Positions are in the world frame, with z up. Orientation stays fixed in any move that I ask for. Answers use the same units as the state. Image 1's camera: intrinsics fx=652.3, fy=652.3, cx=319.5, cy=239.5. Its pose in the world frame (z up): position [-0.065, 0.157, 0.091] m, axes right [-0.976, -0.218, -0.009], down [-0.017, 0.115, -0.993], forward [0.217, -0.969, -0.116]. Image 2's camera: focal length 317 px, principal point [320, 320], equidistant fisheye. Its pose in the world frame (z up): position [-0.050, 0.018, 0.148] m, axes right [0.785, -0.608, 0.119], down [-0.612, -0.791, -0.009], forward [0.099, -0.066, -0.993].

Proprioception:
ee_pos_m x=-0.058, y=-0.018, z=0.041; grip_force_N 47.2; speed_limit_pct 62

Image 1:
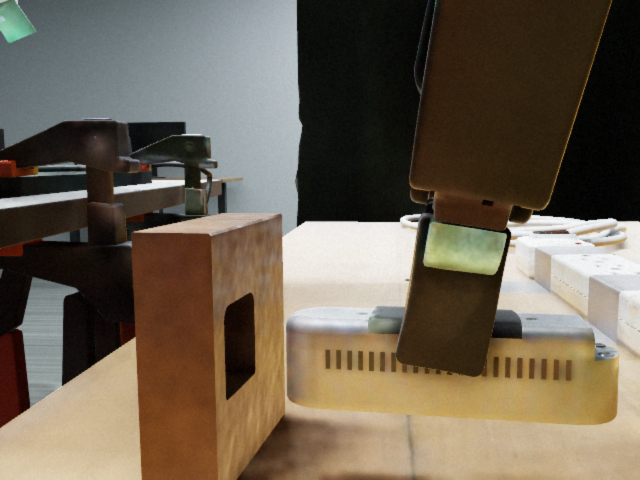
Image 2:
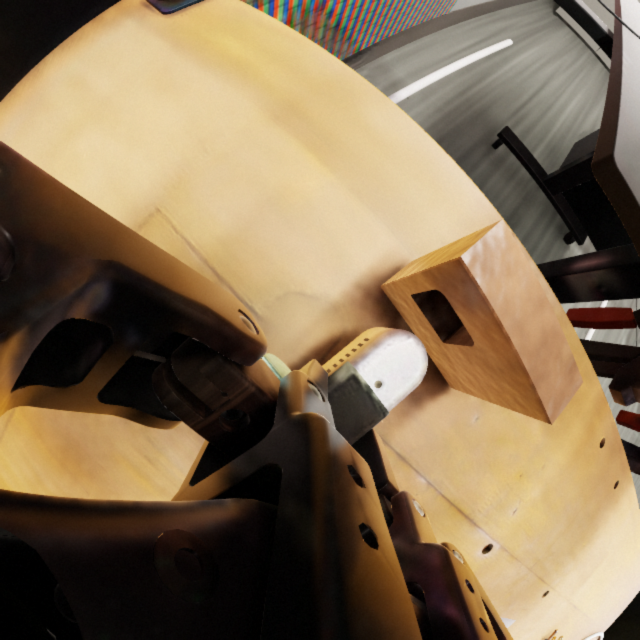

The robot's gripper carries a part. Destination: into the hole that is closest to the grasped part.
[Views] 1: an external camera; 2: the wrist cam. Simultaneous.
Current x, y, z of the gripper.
x=-0.058, y=-0.018, z=0.041
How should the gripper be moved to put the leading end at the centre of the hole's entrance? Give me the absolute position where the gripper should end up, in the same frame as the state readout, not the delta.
x=-0.044, y=-0.019, z=0.043
